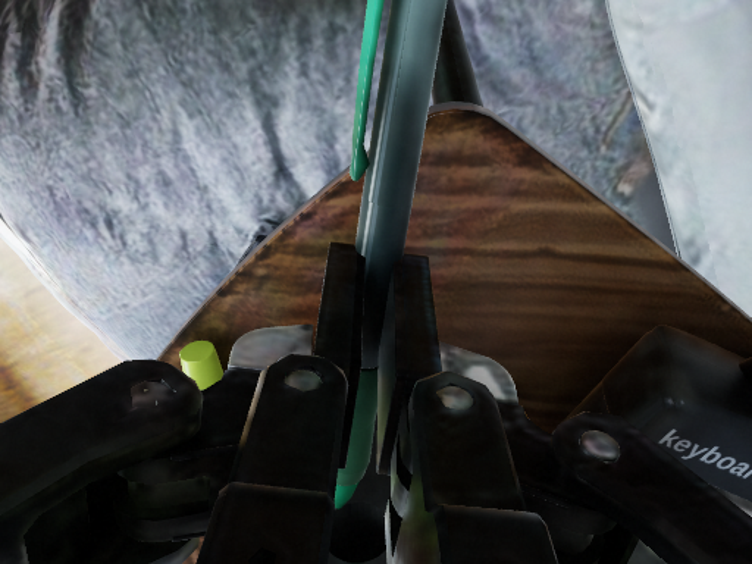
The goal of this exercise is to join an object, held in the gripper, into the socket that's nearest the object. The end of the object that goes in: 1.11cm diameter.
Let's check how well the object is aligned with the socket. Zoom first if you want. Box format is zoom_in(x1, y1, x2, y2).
zoom_in(270, 404, 430, 564)
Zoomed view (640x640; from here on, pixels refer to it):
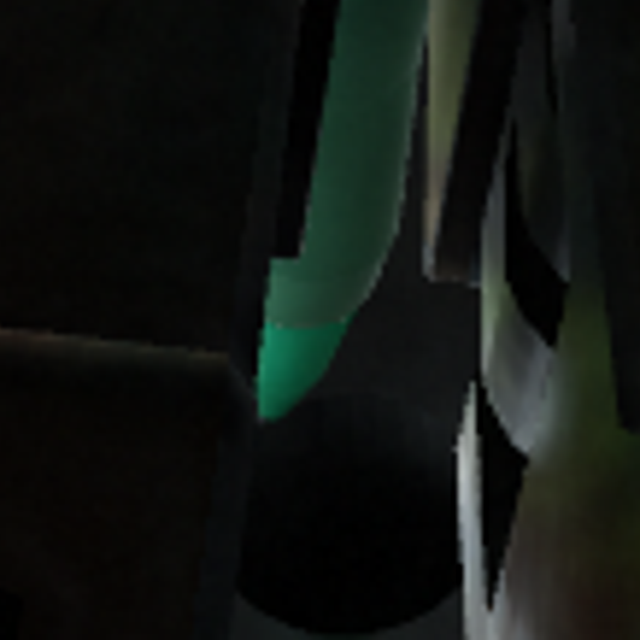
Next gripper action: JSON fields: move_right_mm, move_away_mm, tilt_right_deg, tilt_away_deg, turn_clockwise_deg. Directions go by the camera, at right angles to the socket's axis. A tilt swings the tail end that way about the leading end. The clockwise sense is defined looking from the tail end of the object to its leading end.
{"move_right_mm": 4.2, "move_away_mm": -5.9, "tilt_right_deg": -9, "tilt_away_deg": -1, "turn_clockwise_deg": 0}
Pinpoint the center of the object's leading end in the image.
(271, 407)
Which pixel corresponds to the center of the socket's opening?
(349, 509)
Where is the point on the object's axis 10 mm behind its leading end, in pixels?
(289, 291)
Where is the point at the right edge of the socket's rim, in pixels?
(489, 496)
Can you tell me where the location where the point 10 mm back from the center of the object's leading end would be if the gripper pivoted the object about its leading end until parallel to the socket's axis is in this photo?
(262, 295)
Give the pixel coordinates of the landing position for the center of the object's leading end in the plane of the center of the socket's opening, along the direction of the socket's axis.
(273, 433)
